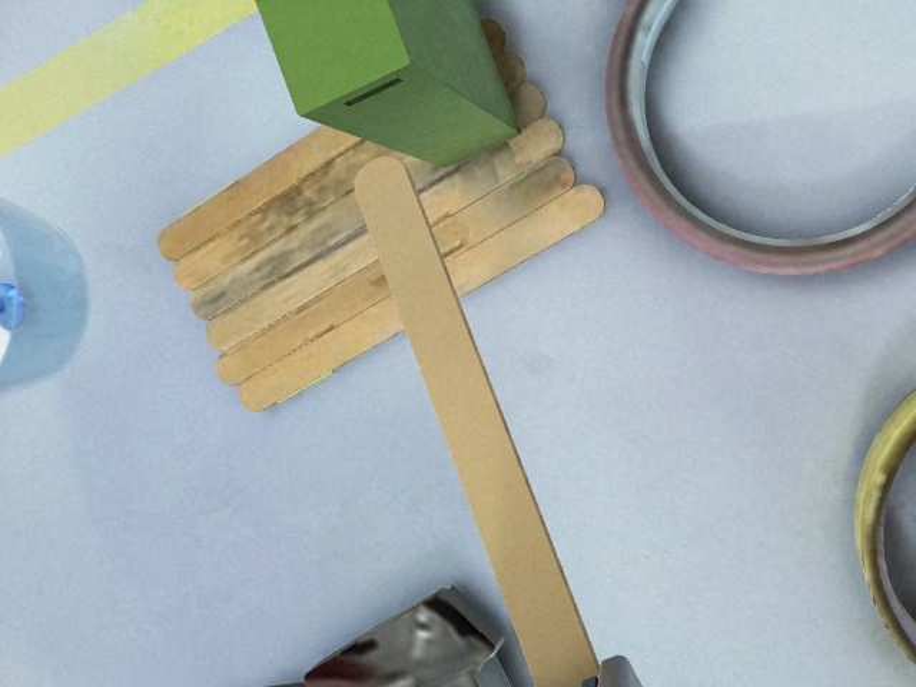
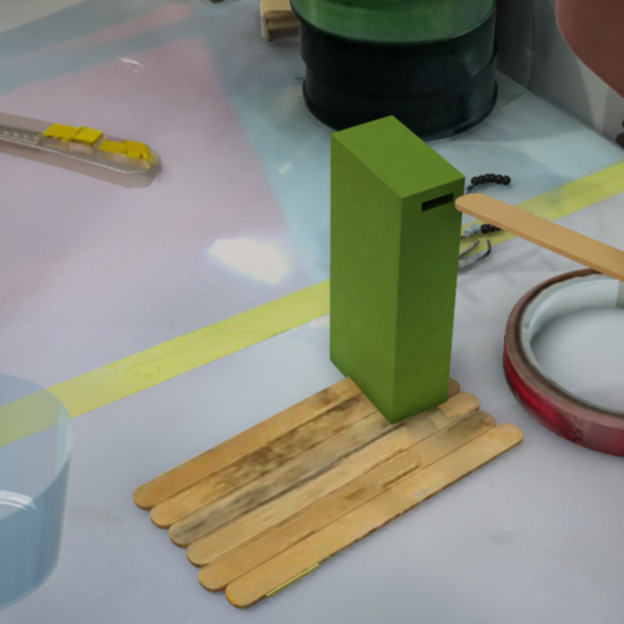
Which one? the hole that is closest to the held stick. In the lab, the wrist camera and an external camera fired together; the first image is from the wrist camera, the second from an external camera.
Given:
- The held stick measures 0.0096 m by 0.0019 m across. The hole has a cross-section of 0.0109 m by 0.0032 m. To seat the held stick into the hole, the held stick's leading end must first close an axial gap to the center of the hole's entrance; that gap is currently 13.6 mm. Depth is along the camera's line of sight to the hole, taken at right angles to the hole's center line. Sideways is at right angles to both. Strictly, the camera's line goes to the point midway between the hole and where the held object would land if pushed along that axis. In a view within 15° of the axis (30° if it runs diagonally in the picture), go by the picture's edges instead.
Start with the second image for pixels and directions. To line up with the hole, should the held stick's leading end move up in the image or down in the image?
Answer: down
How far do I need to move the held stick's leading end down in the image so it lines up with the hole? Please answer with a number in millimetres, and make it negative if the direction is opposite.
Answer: 5.4
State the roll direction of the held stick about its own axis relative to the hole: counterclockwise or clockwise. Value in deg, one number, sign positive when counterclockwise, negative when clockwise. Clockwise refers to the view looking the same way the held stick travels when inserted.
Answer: -1.2
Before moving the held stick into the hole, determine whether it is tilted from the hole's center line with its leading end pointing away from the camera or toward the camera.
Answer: away
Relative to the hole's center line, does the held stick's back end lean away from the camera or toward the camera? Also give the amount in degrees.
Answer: toward, 7.4°
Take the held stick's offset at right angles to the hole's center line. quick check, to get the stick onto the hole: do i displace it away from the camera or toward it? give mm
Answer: away from the camera, 8.1 mm
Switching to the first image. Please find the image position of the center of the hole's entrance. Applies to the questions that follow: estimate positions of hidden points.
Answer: (373, 92)
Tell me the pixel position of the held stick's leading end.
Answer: (374, 161)
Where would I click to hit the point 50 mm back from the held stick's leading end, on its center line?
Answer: (479, 441)
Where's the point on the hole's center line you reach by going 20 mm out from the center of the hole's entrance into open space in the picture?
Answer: (413, 198)
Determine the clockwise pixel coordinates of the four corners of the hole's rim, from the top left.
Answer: (342, 103), (398, 77), (404, 80), (349, 106)
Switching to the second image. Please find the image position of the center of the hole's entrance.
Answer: (437, 202)
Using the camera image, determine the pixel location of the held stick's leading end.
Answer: (462, 198)
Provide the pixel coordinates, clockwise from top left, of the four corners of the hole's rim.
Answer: (422, 202), (453, 192), (453, 201), (421, 212)
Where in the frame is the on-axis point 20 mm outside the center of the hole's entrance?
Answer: (477, 237)
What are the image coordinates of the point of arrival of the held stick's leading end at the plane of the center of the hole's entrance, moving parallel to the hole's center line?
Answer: (435, 175)
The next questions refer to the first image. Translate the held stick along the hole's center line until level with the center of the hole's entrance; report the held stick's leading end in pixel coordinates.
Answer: (346, 85)
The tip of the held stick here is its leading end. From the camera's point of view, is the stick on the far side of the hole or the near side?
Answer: The near side
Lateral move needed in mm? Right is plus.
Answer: 3.9 mm
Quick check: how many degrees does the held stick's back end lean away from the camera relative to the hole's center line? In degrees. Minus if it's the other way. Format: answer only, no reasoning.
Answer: -13.8
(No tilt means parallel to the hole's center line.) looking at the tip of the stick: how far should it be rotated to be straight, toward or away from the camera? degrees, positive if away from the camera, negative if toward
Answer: -13.8°
